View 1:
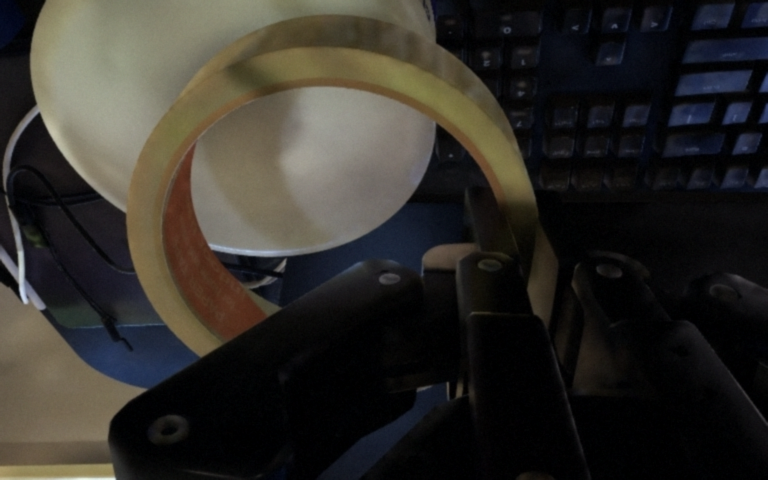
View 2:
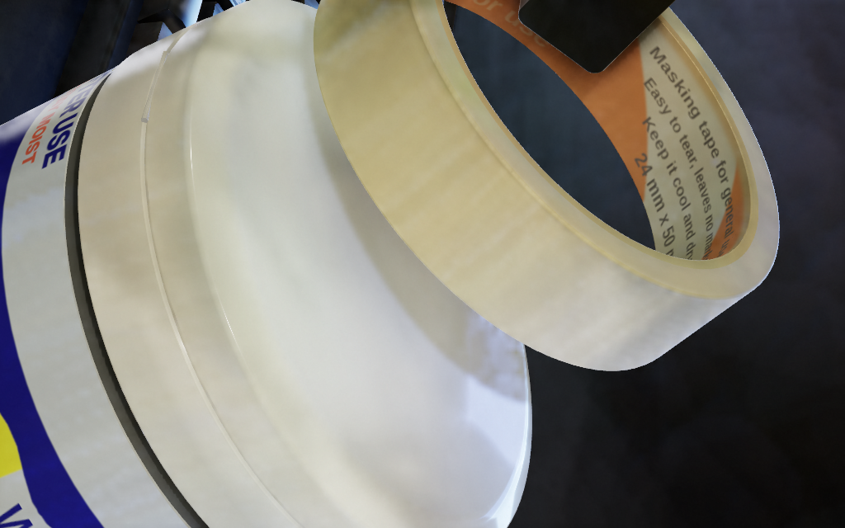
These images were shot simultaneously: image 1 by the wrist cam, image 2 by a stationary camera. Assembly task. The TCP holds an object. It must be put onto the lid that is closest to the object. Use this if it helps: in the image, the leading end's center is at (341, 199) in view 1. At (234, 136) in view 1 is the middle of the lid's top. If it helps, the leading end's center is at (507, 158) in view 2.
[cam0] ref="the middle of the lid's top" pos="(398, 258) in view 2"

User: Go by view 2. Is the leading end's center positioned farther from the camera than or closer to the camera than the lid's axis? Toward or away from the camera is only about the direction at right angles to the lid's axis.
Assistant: Farther
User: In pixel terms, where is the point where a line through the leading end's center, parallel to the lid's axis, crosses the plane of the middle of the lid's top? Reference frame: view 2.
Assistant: (441, 187)
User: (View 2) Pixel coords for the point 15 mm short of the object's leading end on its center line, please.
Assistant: (562, 112)
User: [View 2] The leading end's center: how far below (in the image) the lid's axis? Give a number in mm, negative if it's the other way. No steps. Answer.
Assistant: -9.0
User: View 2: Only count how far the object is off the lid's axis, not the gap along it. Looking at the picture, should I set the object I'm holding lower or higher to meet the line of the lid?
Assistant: lower
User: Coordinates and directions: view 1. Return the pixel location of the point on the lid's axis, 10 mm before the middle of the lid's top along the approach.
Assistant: (227, 161)
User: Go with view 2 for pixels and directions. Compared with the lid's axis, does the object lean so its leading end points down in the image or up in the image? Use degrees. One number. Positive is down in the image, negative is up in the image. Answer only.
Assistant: 14.7
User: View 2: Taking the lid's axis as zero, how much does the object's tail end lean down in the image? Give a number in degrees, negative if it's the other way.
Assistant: -14.7
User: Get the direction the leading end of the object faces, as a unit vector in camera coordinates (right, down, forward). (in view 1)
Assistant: [0.03, -0.52, 0.86]
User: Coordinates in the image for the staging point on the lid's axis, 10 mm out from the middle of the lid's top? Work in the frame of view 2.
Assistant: (444, 239)
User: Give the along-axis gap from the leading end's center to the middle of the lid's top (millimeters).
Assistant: 14.9
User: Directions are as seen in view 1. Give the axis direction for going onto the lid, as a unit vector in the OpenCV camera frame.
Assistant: [0.05, -0.74, 0.67]
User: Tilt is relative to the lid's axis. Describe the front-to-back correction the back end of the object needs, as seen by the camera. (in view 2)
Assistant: Leaning away from the camera
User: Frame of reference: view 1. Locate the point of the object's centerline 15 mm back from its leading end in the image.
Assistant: (336, 229)
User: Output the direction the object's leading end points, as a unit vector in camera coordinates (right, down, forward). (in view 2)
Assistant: [-0.64, 0.54, 0.55]
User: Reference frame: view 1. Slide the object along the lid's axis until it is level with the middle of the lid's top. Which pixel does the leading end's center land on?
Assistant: (346, 161)
